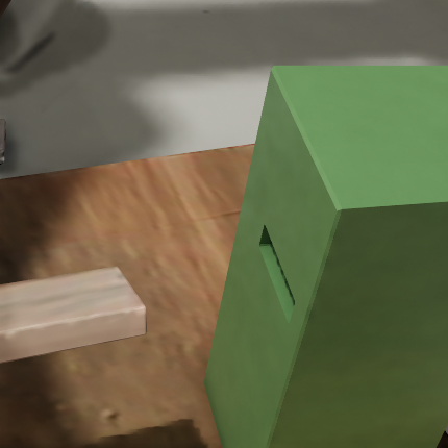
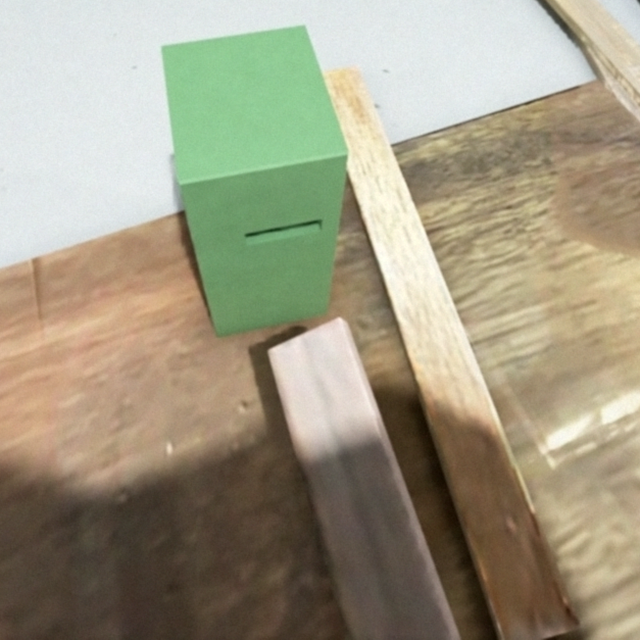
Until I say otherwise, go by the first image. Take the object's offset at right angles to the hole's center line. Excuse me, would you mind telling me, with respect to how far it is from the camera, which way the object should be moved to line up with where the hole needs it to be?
Nearer the camera
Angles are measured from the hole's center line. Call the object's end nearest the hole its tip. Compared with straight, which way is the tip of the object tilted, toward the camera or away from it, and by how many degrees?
Away from the camera, 2°
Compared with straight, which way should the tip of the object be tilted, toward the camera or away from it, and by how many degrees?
Toward the camera, 2°
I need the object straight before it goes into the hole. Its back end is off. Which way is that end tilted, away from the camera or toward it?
Toward the camera.
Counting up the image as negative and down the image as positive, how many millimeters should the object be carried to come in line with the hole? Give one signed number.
-2.0 mm
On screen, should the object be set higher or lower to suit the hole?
higher
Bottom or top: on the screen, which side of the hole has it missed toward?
bottom
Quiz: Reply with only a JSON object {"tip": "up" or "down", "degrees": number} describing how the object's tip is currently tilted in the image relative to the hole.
{"tip": "up", "degrees": 4}
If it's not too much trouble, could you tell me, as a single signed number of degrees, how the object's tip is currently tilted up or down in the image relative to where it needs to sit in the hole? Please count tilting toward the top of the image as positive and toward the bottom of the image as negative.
+4°
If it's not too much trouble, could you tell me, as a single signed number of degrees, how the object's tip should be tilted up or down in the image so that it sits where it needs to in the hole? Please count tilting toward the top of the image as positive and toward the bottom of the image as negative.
-4°
